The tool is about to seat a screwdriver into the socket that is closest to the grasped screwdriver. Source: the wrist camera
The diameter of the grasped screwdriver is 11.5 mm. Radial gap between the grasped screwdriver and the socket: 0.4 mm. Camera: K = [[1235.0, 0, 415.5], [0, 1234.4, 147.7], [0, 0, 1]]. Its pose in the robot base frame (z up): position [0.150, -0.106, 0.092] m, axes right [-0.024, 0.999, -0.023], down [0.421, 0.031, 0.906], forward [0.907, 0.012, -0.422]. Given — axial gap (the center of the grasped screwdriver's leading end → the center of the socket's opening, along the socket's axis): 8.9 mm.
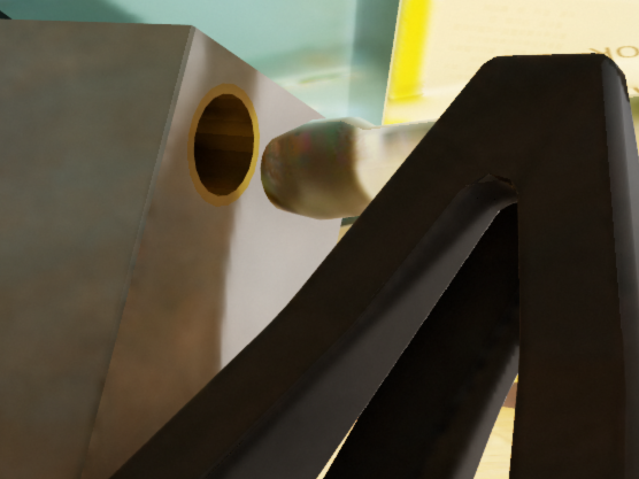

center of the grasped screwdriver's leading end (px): (285, 173)
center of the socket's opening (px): (225, 144)
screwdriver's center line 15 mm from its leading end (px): (390, 162)
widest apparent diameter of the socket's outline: 103 px
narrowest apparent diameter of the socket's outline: 60 px
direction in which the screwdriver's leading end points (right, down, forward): [-0.82, 0.09, 0.56]
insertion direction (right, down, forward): [-0.89, -0.07, 0.44]
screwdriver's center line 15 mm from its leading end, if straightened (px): (400, 183)
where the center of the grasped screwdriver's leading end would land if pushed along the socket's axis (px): (222, 167)
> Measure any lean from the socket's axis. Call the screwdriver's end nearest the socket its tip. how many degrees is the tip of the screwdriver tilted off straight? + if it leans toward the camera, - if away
-8°
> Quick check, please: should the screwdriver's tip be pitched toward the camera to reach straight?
Yes
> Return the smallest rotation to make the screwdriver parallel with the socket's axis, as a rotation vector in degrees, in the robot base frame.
[4, 4, -11]
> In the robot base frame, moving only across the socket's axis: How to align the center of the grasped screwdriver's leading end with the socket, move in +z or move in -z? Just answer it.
-z
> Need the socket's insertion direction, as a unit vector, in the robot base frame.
[0.39, -0.89, -0.23]
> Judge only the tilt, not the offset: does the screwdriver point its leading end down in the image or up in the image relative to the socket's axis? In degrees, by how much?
down, 9 degrees
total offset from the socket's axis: 3 mm
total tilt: 12 degrees
